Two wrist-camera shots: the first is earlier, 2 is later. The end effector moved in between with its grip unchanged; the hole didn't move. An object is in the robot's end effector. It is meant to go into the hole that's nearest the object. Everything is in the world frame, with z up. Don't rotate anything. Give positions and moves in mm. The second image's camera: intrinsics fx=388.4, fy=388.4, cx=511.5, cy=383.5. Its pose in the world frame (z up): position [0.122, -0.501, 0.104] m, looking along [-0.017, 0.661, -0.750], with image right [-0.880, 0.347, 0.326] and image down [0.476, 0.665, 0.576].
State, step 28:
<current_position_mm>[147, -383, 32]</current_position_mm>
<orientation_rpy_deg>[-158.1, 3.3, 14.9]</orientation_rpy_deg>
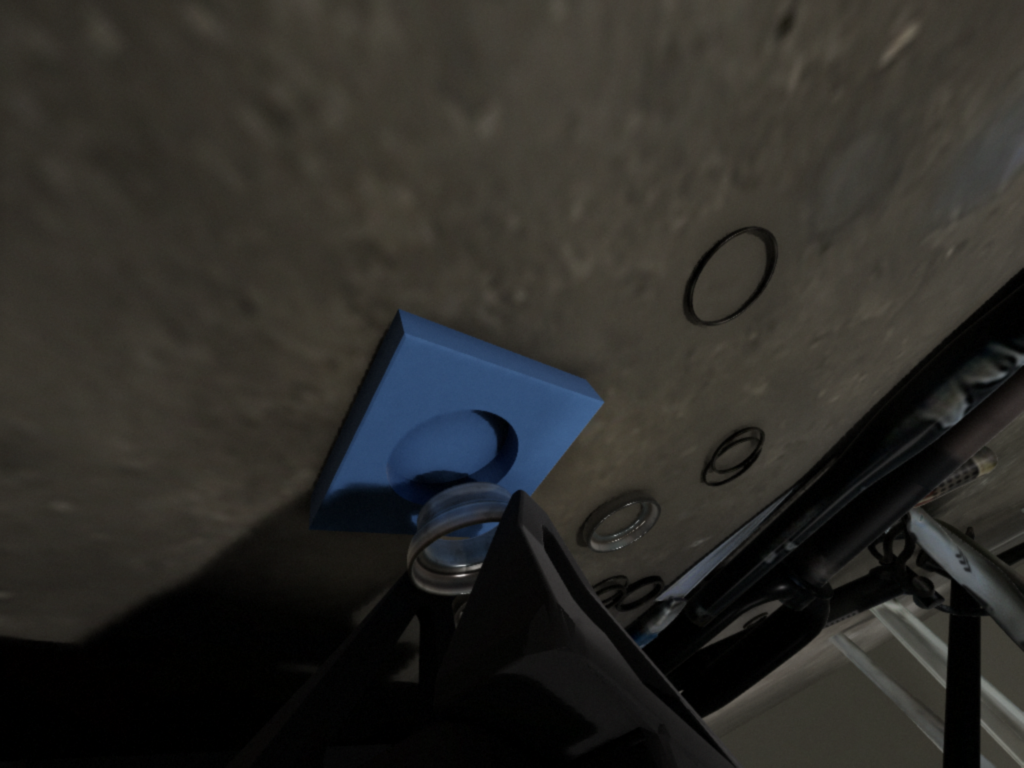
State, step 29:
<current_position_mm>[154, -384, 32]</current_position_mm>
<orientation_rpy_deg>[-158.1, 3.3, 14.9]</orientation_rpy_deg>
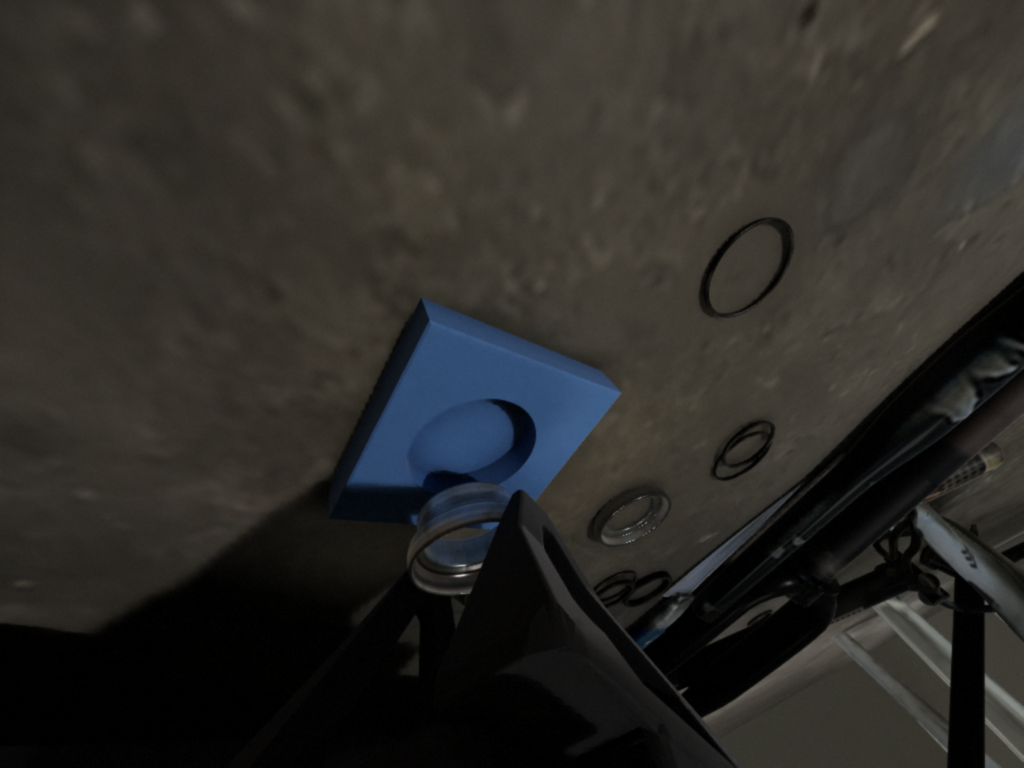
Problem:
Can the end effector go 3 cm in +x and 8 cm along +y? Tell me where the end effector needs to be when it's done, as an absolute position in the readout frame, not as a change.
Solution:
[184, -304, 32]
